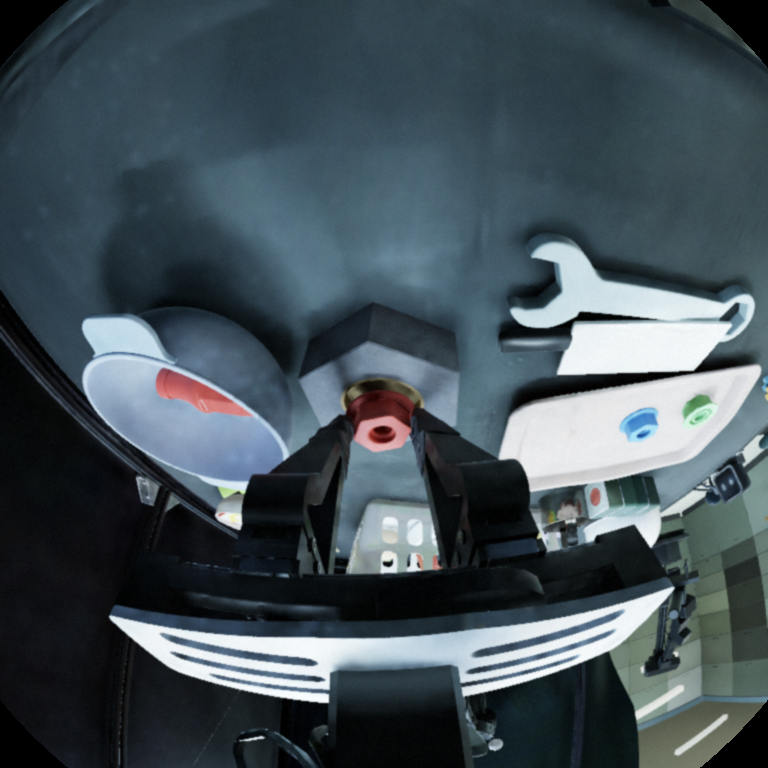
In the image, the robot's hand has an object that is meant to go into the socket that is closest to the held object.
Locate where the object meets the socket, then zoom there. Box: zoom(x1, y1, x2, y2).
zoom(320, 350, 450, 480)
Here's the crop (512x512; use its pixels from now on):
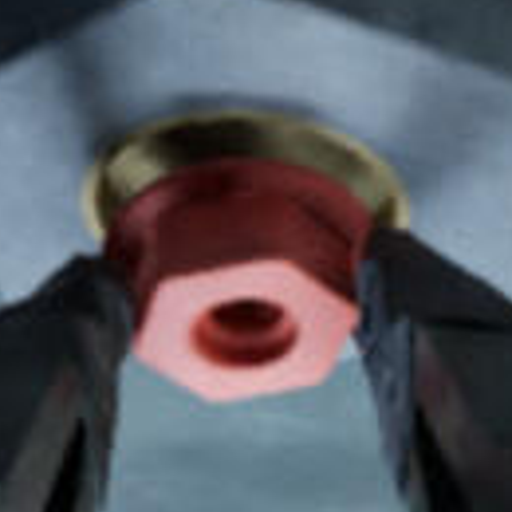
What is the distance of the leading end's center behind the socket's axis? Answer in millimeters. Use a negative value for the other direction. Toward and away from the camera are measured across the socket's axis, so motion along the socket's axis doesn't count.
0.2
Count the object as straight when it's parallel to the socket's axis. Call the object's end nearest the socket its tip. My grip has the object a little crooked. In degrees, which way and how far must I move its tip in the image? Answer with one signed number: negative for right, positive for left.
-5.9°
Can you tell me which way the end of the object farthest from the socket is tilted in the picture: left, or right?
Right
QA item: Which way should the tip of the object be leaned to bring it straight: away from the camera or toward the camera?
The tip should be leaned 9.3° toward the camera.
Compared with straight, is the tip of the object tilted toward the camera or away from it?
The tip is tilted 9.3° away from the camera.
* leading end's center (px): (240, 255)
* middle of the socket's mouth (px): (245, 216)
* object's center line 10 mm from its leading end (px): (244, 317)
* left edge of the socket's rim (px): (94, 204)
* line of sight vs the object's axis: 47.2°
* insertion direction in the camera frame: [0.06, -0.78, 0.63]
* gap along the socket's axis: 5.8 mm
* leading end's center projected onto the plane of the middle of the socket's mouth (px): (243, 217)
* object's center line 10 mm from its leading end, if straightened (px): (234, 324)
